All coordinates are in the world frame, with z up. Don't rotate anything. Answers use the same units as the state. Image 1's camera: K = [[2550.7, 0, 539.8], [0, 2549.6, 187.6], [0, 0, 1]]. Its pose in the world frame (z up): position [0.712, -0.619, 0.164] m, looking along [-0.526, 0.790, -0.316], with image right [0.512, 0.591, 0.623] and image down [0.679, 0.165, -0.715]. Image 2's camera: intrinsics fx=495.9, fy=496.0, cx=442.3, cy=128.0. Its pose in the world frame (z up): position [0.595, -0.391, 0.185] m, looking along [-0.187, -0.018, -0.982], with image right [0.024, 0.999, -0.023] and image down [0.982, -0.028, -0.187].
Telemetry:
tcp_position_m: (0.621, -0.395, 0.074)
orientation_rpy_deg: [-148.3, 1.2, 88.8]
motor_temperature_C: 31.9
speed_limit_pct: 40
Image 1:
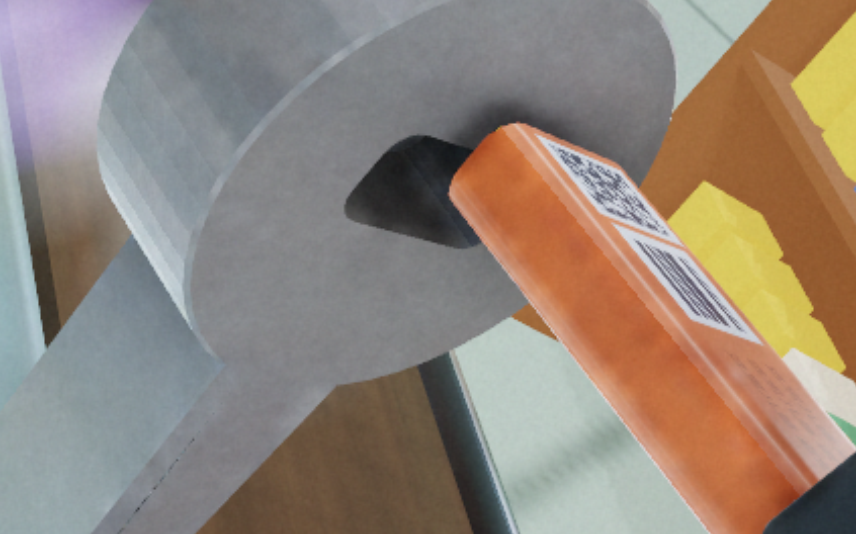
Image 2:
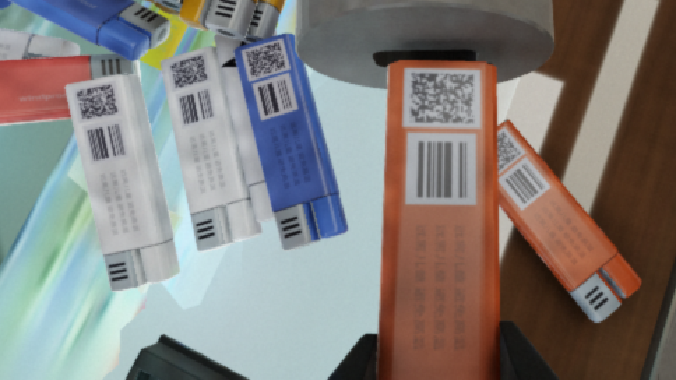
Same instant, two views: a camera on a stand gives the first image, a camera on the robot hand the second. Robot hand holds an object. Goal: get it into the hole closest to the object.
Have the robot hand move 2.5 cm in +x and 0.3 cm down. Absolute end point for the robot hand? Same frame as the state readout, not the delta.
(0.646, -0.395, 0.071)
